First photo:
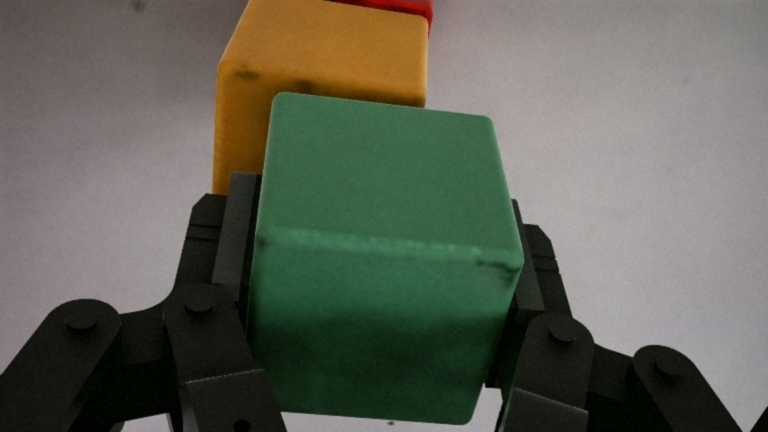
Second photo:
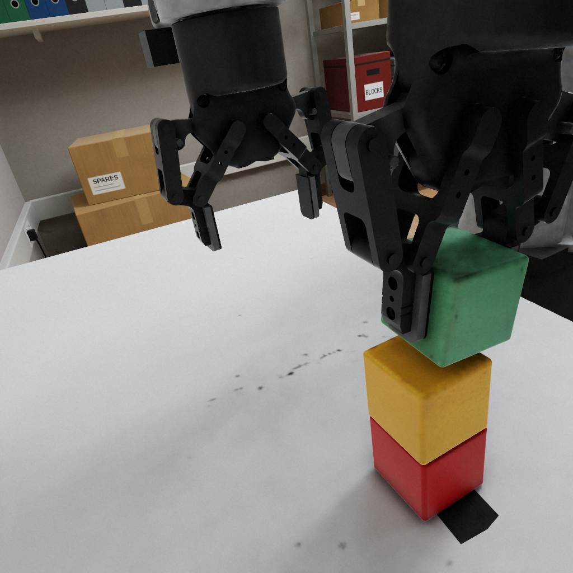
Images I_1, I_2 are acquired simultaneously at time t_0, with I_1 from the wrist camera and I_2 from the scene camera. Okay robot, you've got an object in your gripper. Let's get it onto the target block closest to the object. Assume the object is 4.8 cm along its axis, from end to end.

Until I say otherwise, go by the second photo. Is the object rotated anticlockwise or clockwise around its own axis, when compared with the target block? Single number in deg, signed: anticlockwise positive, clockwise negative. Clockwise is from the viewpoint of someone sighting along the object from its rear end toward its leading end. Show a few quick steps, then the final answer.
Across its leading end, its midline runs from (412,311) to (477,355)
Matched to the target block, that would run from (412,311) to (478,354)
So it's rolled about 1° clockwise
Final answer: -1

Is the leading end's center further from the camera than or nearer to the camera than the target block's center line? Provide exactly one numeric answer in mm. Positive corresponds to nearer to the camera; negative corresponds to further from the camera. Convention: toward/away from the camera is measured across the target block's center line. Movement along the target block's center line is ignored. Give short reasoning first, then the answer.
The second photo: leading end at (442,331), target block at (424,354)
The first photo: leading end at (369,188), target block at (311,169)
Let g be the gap along the axis, d the offset away from the second photo's camera, and s the offset to the right in the second photo
s ≈ 9.0 mm
In the second photo it looks 12.2 mm out along the axis: 0.8 g + 0.6 d - 0.01 s = 12.2
In the first photo it looks 1.1 mm out along the axis: 0.54 g - 0.66 d + 0.52 s = 1.1
Solving: g = 7.0 mm, d = 11.2 mm
Final answer: -11.2
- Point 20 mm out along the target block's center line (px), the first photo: (300,218)
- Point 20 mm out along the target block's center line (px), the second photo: (424,322)
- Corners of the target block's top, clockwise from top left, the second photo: (361,350), (427,319), (493,358), (421,397)
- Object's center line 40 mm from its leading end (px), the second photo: (452,263)
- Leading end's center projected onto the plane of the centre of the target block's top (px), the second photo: (442,342)
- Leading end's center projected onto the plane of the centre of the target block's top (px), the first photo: (371,172)
